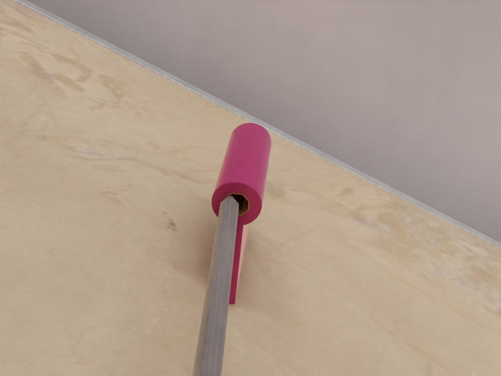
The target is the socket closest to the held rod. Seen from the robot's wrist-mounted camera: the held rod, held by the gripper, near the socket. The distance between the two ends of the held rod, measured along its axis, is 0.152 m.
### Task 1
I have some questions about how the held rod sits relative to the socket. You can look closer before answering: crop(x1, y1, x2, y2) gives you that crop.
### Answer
crop(180, 150, 280, 250)
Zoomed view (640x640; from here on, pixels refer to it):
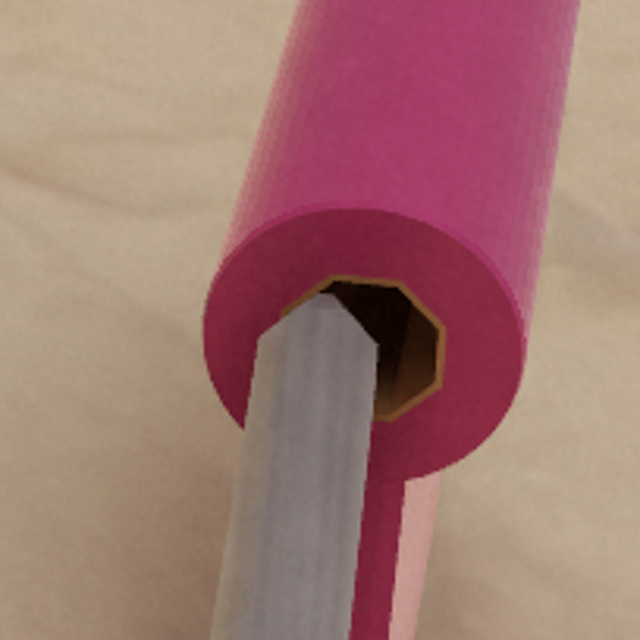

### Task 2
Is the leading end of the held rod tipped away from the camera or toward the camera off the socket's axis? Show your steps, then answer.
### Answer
If it were straight, the held rod would be seen about 31° from end-on
It's seen about 29° from end-on
Its tail end leans 31 - 29 = 2° toward the camera, so its leading end points away from the camera
Answer: Away

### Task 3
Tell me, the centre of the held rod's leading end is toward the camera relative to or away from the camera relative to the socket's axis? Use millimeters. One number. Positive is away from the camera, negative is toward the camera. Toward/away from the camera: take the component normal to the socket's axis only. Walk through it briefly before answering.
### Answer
Leading end at [324, 306], socket at [361, 348]
Gap along the axis ≈ 3.2 mm
Pushed straight in, it lands at [332, 276]
Its miss has a component of 63.5 px toward the camera
Scale that way ≈ 16.15 px/mm
Offset = 63.5 / 16.15 = 3.9 mm
Answer: -3.9

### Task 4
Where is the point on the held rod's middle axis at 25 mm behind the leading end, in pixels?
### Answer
[290, 562]

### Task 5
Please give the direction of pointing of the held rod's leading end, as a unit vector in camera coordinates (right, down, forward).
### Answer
[0.03, -0.46, 0.89]

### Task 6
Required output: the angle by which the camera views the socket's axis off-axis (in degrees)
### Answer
31°

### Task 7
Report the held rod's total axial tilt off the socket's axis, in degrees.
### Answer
4°
